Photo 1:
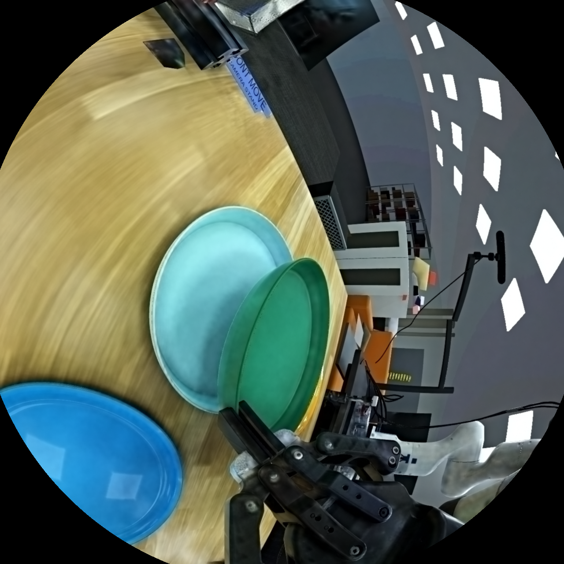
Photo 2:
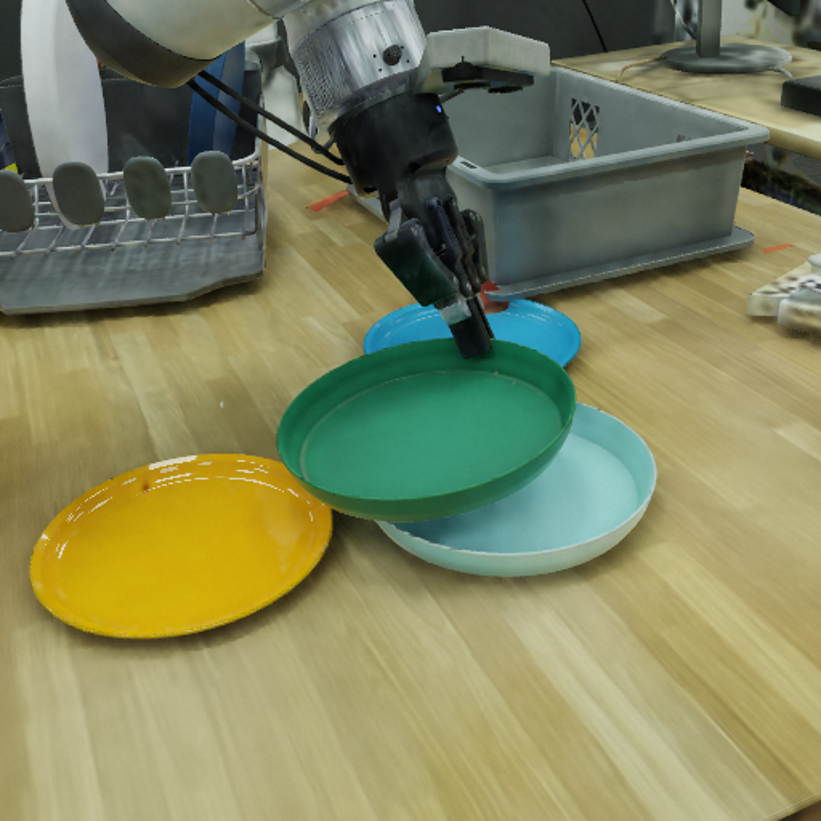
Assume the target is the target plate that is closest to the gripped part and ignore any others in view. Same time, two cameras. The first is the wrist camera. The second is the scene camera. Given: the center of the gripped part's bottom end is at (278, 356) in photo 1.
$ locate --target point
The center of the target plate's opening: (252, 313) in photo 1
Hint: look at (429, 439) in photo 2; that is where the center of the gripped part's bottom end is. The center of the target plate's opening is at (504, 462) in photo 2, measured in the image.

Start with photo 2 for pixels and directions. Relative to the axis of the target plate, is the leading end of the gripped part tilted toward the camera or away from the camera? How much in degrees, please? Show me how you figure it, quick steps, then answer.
If it were straight, the gripped part would be seen about 59° from end-on
It's seen about 58° from end-on
Its rear end leans 59 - 58 = 1° toward the camera, so its leading end points away from the camera
Answer: 1° away

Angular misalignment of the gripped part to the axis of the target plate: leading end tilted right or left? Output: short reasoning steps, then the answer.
Leading end at (429, 439)
20 mm back along its center line: (424, 412)
If it were straight, that would be at (428, 411)
The difference has a component of 3.5 px left
At about 1.63 px/mm, that's 3.5 / 1.63 = 2.1 mm
Its rear end leans asin(2.1 / 20) = 6° that way, so its leading end points right
Answer: right

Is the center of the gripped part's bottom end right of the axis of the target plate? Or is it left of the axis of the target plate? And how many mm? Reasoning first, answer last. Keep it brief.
Leading end at (429, 439), target plate at (504, 462)
Gap along the axis ≈ 15.9 mm
Pushed straight in, it lands at (430, 461)
Its miss has a component of 73.7 px left
Scale that way ≈ 1.59 px/mm
Offset = 73.7 / 1.59 = 46.4 mm
Answer: 46.4 mm left

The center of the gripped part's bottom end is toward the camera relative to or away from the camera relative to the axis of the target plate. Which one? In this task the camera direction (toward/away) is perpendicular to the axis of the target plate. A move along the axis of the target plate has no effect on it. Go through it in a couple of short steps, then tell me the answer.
Photo 2: leading end at (429, 439), target plate at (504, 462)
Photo 1: leading end at (278, 356), target plate at (252, 313)
Let g be the gap along the axis, d the offset away from photo 2's camera, and s the offset to the right in photo 2
s ≈ -46.2 mm
In photo 2 it looks 14.7 mm out along the axis: 0.84 g + 0.54 d + 0.02 s = 14.7
In photo 1 it looks 28.4 mm out along the axis: 0.78 g - 0.49 d - 0.39 s = 28.4
Solving: g = 15.9 mm, d = 4.2 mm
Answer: away
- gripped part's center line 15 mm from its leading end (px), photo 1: (293, 360)
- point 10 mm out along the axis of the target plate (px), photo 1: (261, 314)
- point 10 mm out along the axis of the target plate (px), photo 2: (504, 449)
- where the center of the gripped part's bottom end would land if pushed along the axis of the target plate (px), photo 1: (265, 353)
